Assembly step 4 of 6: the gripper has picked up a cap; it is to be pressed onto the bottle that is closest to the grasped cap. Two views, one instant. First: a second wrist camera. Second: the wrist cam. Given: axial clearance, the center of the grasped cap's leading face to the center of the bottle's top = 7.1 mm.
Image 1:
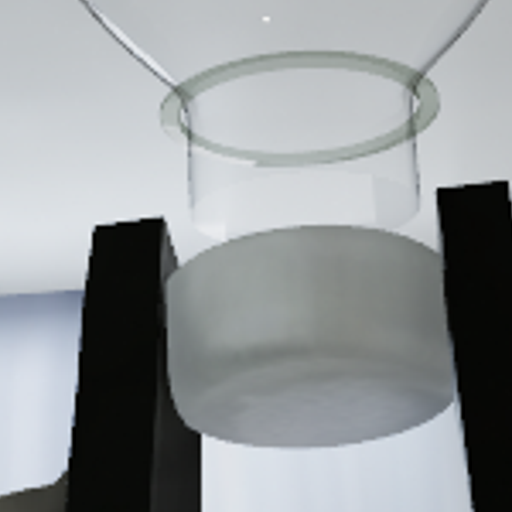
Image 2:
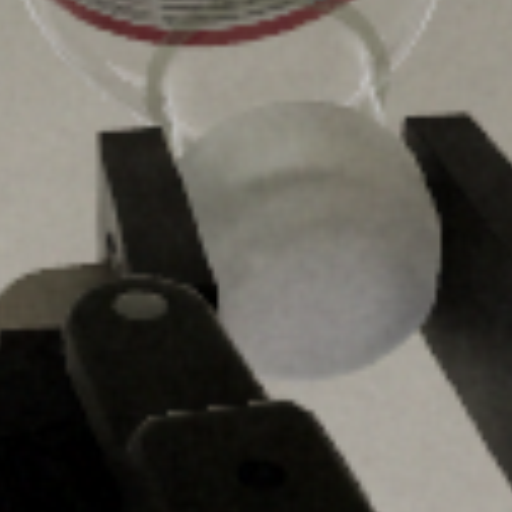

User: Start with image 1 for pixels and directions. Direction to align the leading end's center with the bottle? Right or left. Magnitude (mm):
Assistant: 0.2 mm right

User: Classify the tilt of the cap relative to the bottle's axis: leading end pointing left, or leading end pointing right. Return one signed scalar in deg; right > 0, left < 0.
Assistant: -1

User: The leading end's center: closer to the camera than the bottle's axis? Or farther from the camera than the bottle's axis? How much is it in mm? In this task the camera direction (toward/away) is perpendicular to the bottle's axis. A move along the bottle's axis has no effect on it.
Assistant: 2.2 mm farther

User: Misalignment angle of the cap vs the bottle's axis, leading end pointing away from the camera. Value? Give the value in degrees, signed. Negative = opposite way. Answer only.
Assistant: 8

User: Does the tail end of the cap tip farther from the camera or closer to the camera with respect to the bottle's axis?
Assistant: closer
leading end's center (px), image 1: (308, 290)
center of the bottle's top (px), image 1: (305, 212)
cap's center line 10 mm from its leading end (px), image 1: (315, 388)
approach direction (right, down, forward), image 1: [-0.05, -0.92, 0.39]
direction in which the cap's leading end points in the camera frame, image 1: [-0.05, -0.85, 0.52]
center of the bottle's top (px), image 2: (281, 149)
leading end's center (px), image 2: (287, 211)
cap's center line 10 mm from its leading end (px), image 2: (308, 273)
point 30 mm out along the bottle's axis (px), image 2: (335, 375)
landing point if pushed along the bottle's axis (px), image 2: (276, 164)
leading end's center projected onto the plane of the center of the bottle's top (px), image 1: (304, 220)

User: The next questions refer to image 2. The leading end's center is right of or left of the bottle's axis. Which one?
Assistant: left
